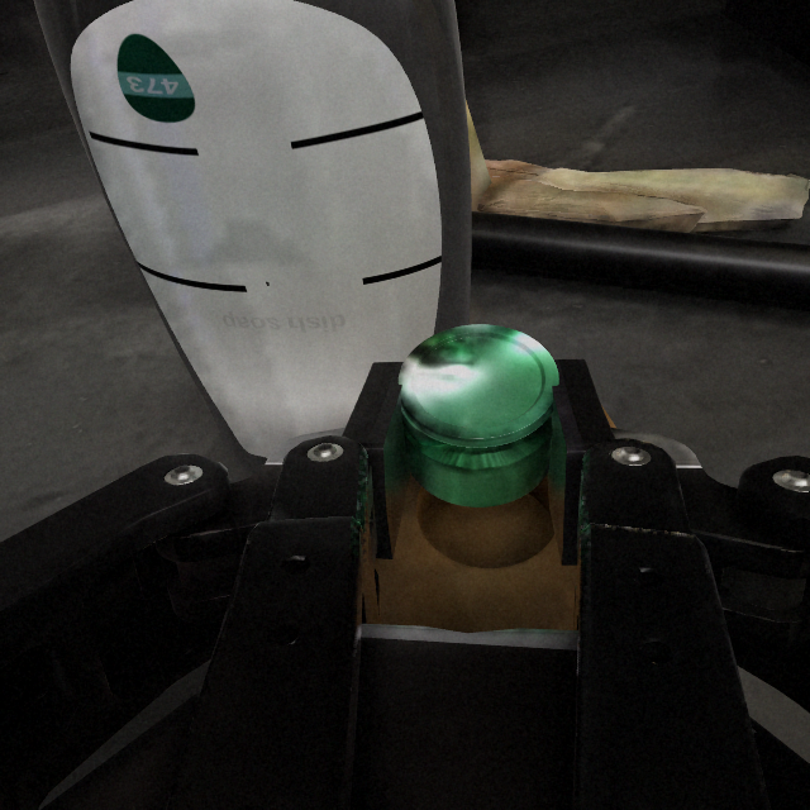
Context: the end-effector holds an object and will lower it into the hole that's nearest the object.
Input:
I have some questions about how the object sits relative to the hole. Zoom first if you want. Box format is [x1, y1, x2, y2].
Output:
[240, 280, 620, 660]
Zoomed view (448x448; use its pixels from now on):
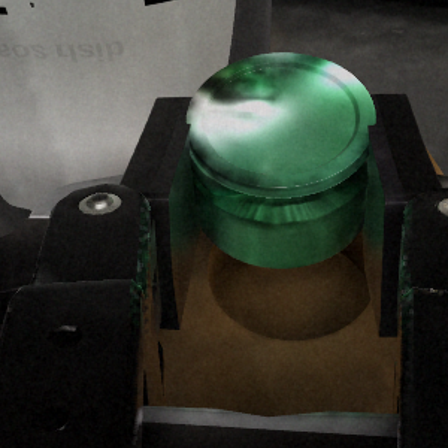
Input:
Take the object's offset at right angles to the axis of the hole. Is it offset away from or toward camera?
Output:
Toward
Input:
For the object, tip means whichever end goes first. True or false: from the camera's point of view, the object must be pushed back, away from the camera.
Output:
True
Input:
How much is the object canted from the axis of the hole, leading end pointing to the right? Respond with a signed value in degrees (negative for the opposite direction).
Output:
0
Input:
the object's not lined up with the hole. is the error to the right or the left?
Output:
to the left
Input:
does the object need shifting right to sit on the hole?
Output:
yes
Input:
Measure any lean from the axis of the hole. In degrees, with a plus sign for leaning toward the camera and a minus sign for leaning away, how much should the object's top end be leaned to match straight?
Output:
-3°
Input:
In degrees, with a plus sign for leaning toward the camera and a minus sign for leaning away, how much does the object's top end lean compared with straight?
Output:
+3°
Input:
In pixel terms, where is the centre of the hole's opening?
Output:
(291, 266)
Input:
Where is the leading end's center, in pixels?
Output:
(280, 195)
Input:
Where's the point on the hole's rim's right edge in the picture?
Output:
(377, 266)
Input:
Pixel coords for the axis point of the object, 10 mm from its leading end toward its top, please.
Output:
(279, 157)
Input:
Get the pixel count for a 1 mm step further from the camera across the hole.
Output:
4.2
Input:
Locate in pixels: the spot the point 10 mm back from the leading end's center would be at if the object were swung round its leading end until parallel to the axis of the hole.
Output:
(279, 154)
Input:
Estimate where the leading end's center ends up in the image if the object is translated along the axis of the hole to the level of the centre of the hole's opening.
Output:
(282, 276)
